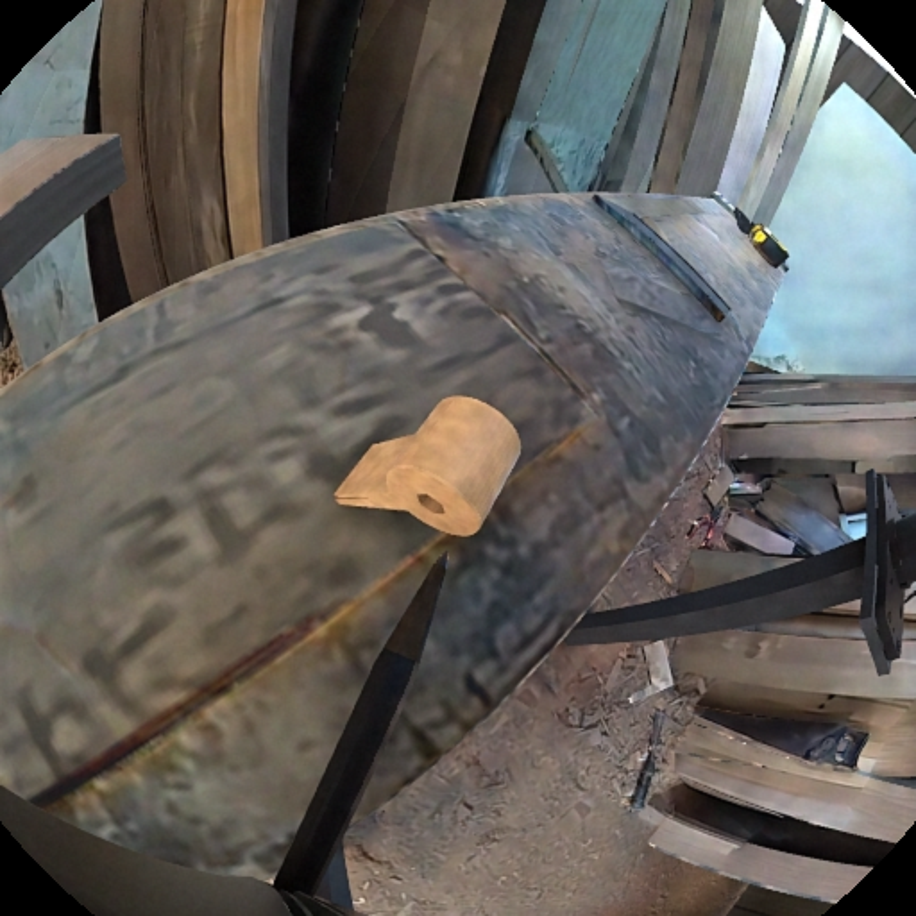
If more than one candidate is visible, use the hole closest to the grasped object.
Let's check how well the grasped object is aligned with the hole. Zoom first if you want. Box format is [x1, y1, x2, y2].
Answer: [330, 480, 560, 710]
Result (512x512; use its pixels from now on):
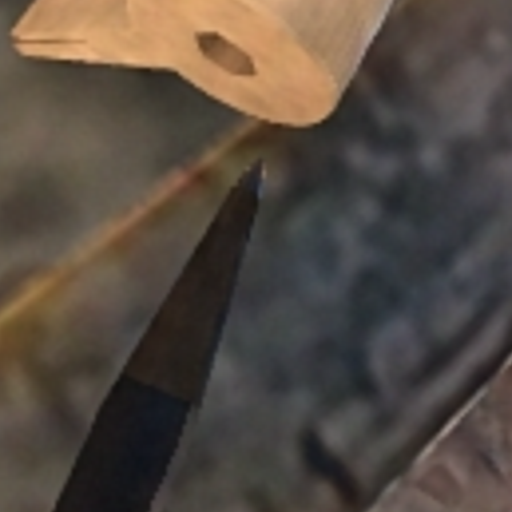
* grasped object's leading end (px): [260, 159]
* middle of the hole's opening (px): [225, 55]
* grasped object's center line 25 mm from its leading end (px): [135, 448]
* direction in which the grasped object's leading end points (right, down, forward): [0.36, -0.80, 0.48]
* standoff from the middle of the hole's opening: 6.5 mm
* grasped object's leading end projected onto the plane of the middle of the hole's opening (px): [297, 96]
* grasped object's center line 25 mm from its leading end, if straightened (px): [97, 430]

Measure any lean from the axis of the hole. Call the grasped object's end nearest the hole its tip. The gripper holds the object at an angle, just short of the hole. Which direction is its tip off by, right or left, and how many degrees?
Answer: Left, 7 degrees

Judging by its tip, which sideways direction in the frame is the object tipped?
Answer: Left

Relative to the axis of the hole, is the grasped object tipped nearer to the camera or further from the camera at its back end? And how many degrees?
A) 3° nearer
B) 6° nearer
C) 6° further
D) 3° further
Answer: D
